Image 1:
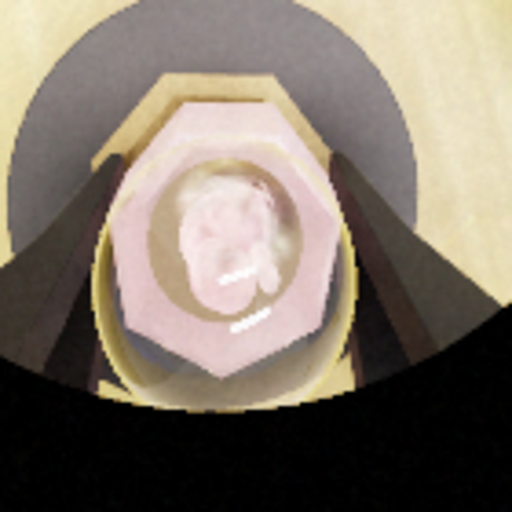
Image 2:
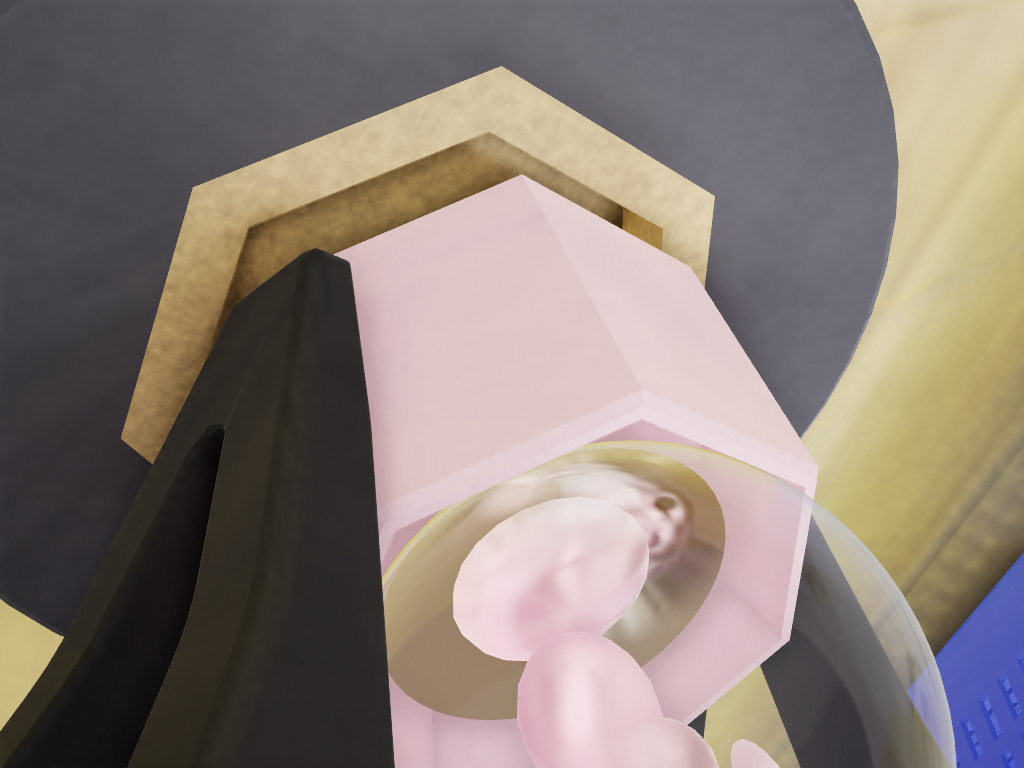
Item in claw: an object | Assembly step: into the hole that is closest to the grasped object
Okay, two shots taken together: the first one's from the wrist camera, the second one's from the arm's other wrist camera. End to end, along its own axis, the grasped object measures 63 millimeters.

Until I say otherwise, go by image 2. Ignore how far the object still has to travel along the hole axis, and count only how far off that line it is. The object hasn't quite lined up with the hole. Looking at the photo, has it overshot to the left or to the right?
It has overshot to the right.

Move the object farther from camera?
No

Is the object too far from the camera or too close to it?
Too far from the camera, by 2.3 mm.

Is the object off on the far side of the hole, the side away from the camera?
Yes

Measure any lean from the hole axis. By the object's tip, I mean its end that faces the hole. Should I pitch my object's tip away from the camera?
No.

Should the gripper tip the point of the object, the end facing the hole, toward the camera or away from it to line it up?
Toward the camera

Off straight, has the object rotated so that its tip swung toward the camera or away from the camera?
Away from the camera

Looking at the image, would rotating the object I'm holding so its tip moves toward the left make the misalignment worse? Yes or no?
Yes

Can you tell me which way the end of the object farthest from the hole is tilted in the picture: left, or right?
Right
